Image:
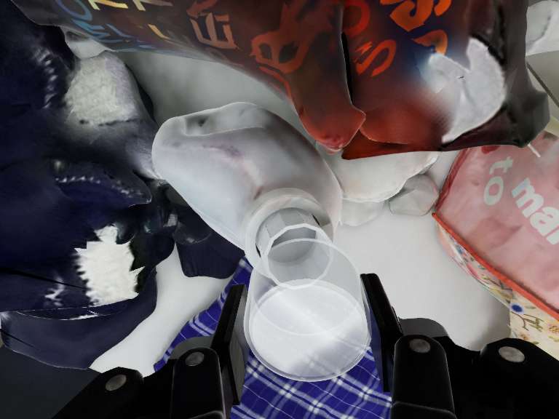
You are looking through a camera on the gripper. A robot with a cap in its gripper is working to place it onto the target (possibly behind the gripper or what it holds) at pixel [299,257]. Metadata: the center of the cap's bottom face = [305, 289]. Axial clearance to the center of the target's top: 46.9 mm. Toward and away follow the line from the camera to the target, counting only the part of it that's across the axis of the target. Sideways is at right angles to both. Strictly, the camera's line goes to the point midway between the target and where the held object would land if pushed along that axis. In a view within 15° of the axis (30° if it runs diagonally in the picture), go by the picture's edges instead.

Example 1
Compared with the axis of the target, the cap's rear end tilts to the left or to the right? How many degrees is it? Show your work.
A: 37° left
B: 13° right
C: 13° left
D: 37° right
Leading end at [305, 289]
20 mm back along its center line: [306, 321]
If it were straight, that would be at [319, 318]
The difference has a component of 12.9 px to the left
At about 2.84 px/mm, that's 12.9 / 2.84 = 4.5 mm
Its rear end leans asin(4.5 / 20) = 13° that way, so its leading end points to the right
Answer: C
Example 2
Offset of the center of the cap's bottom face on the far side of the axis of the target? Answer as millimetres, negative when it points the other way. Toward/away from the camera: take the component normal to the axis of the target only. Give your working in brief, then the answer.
Leading end at [305, 289], target at [299, 257]
Gap along the axis ≈ 46.9 mm
Pushed straight on, it lands at [283, 244]
Its miss has a component of 18.9 px nearer to the camera
Scale that way ≈ 1.64 px/mm
Offset = 18.9 / 1.64 = 11.5 mm
Answer: -11.5
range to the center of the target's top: 18.7 cm
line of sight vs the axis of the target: 29°
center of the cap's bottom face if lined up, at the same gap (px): [326, 304]
